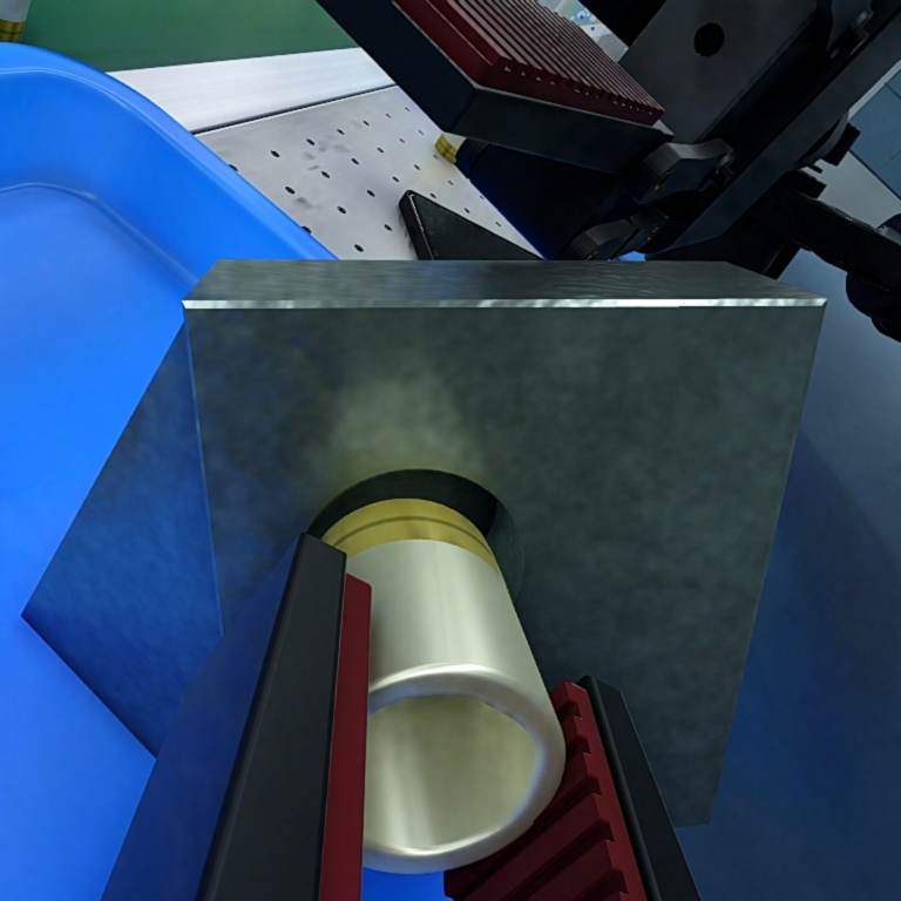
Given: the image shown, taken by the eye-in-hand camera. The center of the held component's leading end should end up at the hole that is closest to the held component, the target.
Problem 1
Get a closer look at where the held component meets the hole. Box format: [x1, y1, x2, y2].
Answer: [110, 390, 570, 850]
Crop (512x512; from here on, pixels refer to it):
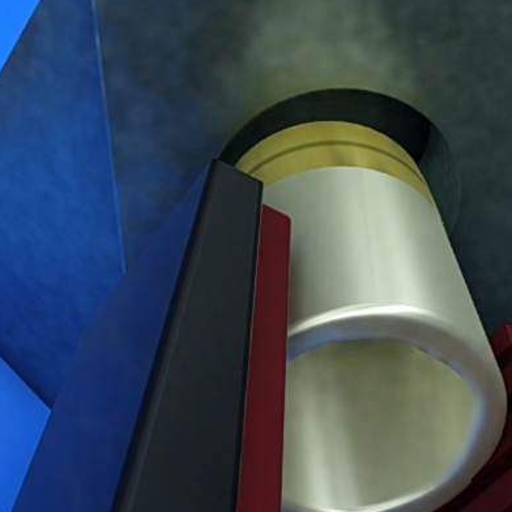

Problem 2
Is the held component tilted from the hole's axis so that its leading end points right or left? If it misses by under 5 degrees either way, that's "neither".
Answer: neither

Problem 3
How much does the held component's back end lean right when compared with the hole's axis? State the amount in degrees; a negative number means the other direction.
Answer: 1

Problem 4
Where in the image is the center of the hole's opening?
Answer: (336, 203)

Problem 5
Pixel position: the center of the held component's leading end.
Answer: (323, 215)

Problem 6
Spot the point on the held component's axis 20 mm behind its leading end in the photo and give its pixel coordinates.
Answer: (344, 342)

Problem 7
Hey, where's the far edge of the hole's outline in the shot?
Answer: (350, 304)

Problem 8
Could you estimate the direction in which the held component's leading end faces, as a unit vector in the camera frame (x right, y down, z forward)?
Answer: [-0.15, -0.39, 0.91]

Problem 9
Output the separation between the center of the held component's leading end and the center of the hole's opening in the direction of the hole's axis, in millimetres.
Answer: 1

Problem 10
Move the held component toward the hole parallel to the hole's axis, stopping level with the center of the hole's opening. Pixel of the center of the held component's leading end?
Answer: (323, 209)

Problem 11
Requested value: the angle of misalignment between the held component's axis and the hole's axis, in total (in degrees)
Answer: 1
